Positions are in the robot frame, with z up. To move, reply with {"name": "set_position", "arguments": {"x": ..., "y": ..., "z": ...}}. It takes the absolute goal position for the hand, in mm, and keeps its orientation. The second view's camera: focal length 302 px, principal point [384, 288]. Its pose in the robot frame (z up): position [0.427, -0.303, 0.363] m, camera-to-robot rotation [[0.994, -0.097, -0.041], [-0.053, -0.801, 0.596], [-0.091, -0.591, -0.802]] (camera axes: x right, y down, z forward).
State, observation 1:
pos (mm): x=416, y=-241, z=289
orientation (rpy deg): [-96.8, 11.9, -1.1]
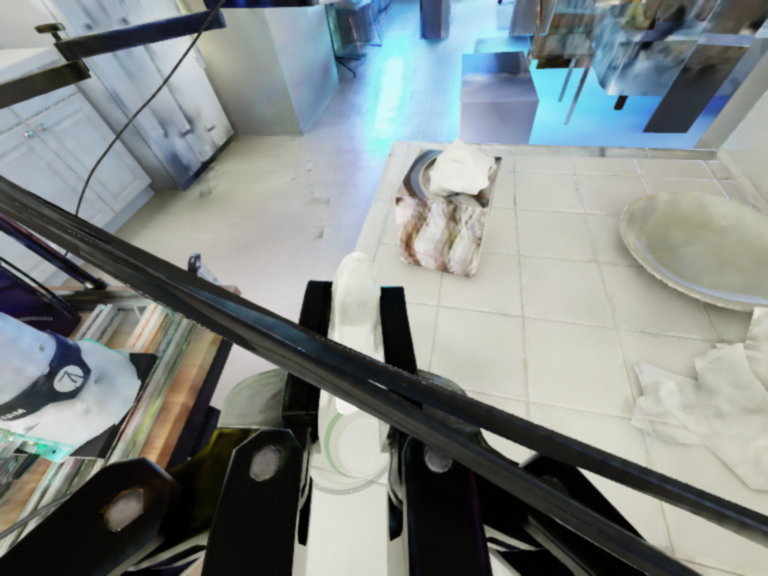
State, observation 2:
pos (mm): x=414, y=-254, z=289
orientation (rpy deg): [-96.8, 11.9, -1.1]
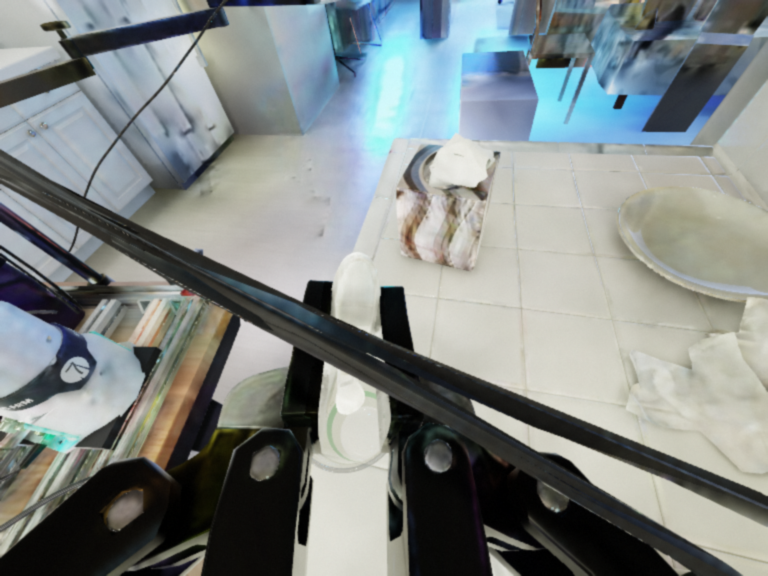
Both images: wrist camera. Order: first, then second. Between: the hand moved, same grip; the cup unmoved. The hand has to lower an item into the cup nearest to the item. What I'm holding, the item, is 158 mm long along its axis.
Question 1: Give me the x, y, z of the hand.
x=414, y=-254, z=289
